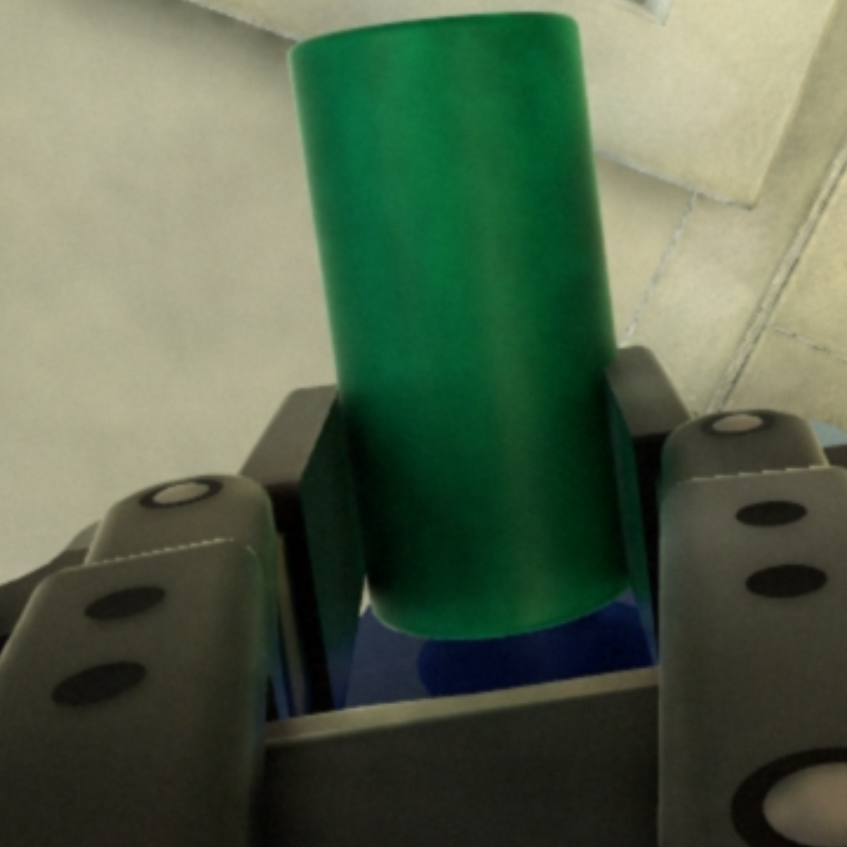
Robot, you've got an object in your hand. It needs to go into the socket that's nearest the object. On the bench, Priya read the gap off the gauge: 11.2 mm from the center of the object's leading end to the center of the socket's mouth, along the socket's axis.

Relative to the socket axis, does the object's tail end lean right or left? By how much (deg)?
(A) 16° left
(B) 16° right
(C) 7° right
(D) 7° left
D
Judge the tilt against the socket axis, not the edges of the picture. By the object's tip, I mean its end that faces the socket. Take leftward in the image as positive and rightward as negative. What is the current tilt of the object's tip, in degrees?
-7°
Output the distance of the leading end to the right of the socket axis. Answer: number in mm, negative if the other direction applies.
-5.0
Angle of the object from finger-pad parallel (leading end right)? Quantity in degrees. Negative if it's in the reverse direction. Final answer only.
1
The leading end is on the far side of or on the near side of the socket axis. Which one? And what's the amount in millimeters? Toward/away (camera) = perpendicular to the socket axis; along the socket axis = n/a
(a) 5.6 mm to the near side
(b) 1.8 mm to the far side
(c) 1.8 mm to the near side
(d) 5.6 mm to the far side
a
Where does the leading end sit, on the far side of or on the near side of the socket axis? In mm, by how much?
5.6 mm to the near side
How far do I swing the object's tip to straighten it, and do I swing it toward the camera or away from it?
6°, away from the camera
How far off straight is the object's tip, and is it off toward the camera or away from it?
6°, toward the camera
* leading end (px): (509, 588)
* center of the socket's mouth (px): (554, 655)
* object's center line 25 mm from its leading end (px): (478, 363)
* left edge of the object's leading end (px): (372, 608)
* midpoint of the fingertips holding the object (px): (483, 466)
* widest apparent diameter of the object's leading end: 275 px
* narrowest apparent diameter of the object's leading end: 91 px
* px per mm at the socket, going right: 8.7
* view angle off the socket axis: 62°
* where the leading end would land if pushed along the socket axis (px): (510, 681)
